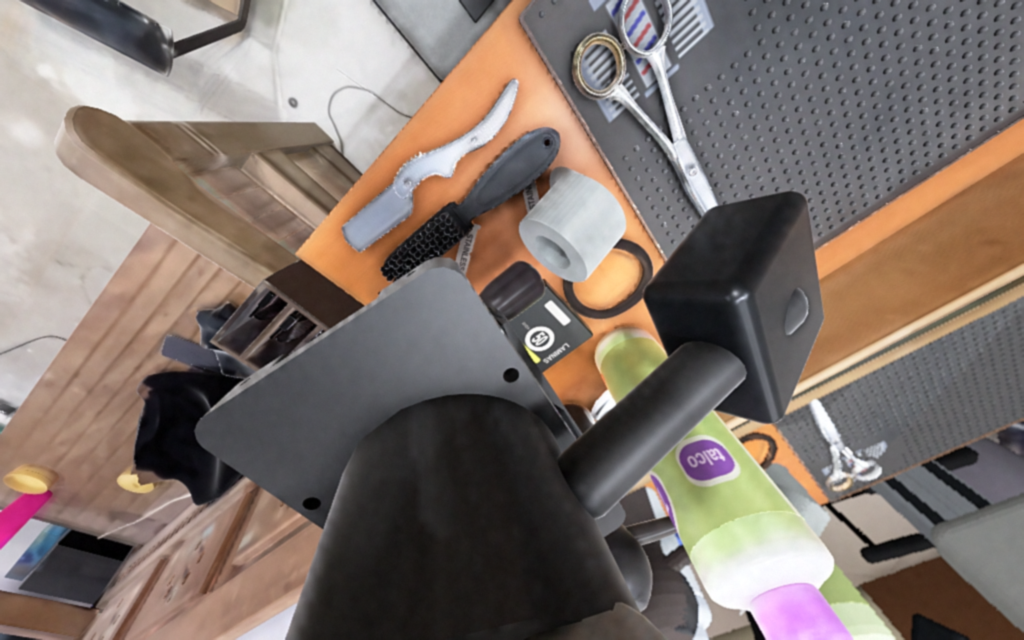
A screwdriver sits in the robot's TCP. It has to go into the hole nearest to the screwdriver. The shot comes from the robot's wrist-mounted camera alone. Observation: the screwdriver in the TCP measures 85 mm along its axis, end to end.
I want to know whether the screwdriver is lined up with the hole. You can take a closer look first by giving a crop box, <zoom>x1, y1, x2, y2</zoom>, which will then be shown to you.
<zoom>490, 220, 620, 350</zoom>
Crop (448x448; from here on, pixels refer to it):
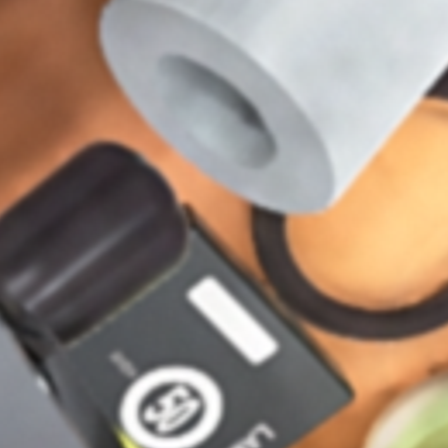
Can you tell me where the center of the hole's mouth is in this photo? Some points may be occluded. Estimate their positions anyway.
[213, 113]
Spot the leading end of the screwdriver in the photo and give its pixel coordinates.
[155, 188]
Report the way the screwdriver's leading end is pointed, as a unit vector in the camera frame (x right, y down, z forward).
[0.76, -0.61, 0.21]
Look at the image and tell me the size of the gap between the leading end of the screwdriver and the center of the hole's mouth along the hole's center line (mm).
16.5
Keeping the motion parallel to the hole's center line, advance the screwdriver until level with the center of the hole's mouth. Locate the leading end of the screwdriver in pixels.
[217, 116]
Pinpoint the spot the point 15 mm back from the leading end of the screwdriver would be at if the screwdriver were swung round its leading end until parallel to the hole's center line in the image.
[97, 255]
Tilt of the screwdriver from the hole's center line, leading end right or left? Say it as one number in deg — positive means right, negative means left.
10.7
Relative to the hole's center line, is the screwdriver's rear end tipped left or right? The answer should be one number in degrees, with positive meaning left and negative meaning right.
10.7
